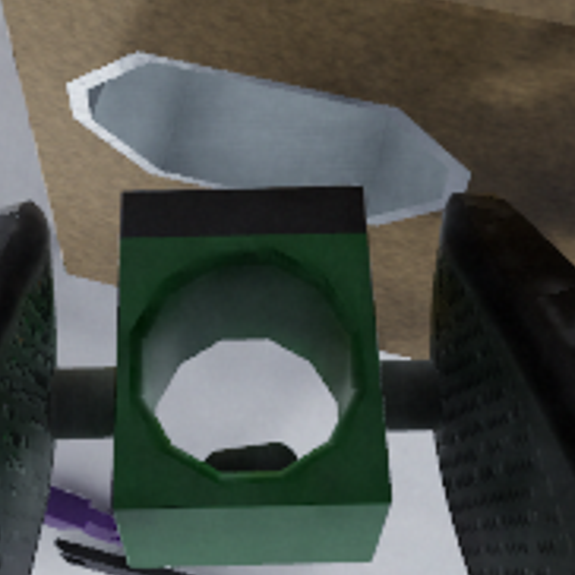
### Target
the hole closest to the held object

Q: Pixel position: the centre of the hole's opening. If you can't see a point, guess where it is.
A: (263, 143)

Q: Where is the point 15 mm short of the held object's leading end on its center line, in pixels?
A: (247, 388)

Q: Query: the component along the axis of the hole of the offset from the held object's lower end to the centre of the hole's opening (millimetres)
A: 10.0

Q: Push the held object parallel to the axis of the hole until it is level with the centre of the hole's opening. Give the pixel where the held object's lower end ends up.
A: (266, 142)

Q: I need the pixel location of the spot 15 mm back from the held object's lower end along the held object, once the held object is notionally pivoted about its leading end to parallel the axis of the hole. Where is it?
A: (202, 383)

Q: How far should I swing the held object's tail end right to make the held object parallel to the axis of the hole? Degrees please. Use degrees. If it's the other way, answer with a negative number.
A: -15

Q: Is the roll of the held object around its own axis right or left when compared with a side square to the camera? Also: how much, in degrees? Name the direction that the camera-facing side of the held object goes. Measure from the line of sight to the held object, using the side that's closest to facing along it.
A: 1° right
